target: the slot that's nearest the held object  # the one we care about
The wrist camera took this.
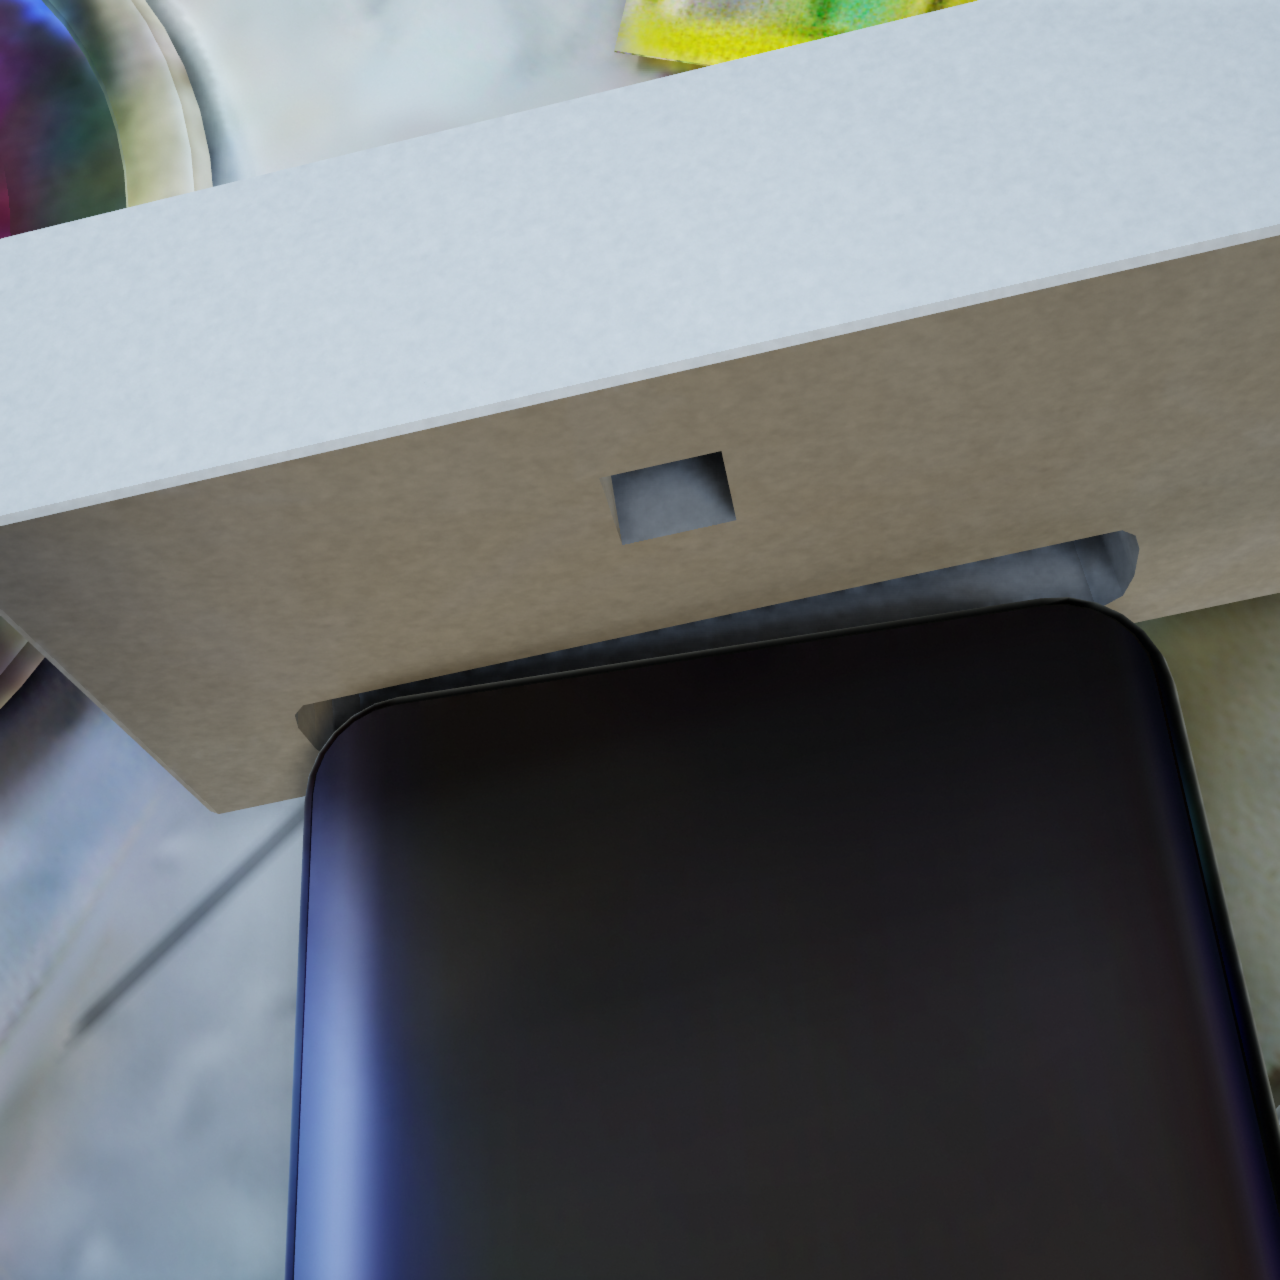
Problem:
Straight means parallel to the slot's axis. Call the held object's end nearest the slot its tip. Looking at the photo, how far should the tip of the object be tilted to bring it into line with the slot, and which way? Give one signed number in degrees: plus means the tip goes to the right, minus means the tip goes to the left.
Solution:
-5°
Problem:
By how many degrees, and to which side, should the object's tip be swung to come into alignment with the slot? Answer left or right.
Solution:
5 degrees, left
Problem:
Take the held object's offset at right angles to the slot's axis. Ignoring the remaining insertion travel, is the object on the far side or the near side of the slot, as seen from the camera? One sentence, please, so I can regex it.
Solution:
It is on the near side.
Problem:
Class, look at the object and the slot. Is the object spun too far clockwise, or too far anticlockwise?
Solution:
anticlockwise
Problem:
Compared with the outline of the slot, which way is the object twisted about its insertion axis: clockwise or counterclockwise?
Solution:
It's twisted counterclockwise.
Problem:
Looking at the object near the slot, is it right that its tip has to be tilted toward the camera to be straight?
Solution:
No
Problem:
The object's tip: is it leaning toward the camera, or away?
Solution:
toward
